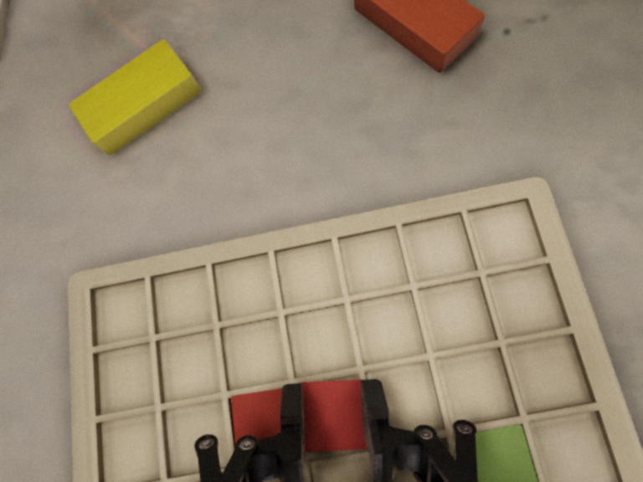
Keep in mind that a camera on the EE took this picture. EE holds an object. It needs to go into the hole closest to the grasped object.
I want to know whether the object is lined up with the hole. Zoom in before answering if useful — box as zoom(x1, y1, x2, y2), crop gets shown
zoom(240, 312, 410, 482)
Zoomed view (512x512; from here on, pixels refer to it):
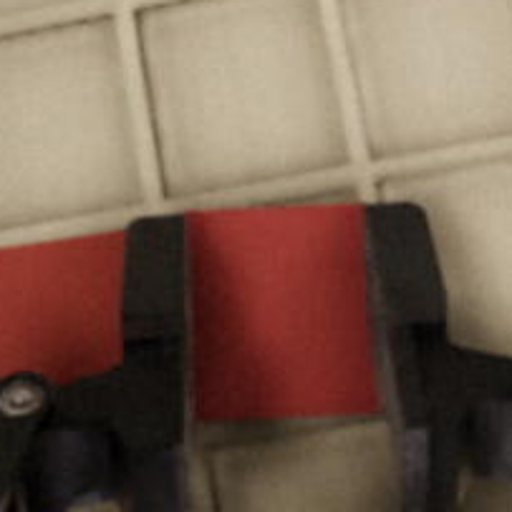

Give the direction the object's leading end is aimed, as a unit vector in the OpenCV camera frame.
[-0.01, 0.26, 0.97]

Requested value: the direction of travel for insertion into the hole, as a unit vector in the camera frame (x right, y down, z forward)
[0.11, 0.24, 0.96]

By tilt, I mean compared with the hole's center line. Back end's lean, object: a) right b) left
a

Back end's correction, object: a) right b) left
b

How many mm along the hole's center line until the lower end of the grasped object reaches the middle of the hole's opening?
Unclear from nearly end-on: roughly 0 to 7 mm. A side view would settle it.

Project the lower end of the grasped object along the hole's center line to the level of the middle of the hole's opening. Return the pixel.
(279, 304)

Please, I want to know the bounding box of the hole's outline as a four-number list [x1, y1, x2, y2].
[166, 184, 398, 429]

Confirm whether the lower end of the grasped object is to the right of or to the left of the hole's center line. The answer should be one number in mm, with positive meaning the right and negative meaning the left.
0.0

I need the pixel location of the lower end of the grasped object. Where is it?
(278, 307)

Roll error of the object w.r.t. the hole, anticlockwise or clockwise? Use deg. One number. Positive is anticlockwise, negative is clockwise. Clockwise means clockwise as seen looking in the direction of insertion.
-8

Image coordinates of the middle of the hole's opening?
(279, 305)
